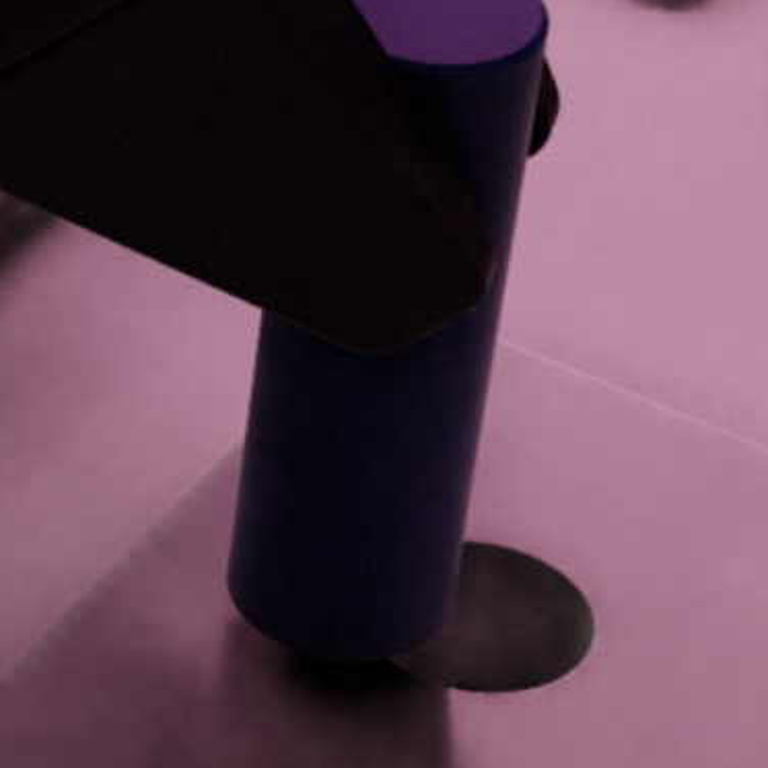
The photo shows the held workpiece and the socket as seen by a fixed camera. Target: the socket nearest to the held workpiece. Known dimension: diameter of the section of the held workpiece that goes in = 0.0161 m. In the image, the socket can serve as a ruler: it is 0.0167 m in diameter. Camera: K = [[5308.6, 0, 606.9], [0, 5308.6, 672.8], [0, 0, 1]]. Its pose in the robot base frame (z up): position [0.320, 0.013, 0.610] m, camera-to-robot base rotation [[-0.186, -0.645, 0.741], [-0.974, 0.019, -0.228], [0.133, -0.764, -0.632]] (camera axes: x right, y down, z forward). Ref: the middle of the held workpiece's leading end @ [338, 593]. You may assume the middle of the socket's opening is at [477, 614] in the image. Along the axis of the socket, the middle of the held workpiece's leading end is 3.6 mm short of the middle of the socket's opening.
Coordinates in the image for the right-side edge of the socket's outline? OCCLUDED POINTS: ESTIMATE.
[594, 631]

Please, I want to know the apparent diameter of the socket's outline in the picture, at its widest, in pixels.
235

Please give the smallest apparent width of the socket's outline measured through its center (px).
146

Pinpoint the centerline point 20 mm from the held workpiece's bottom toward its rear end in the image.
[374, 365]

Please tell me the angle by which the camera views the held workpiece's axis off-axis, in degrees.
51.9

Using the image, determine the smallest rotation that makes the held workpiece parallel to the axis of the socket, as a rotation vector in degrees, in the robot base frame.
[-1, 0, 0]

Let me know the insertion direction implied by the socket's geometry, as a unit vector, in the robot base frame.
[0.00, 0.00, -1.00]

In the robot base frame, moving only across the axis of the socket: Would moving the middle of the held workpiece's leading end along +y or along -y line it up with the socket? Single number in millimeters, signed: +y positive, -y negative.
-10.7

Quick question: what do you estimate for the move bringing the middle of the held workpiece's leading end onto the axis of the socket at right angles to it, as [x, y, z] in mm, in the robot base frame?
[1.7, -10.7, 0.0]

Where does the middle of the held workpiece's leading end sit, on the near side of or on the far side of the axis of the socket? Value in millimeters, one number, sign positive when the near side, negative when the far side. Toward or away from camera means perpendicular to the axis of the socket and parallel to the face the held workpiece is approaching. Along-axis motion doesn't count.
4.2

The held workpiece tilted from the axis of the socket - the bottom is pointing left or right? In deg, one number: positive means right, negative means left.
-1.2

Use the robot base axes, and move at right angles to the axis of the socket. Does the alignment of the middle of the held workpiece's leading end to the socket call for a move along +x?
Yes

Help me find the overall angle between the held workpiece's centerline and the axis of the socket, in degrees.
1.4
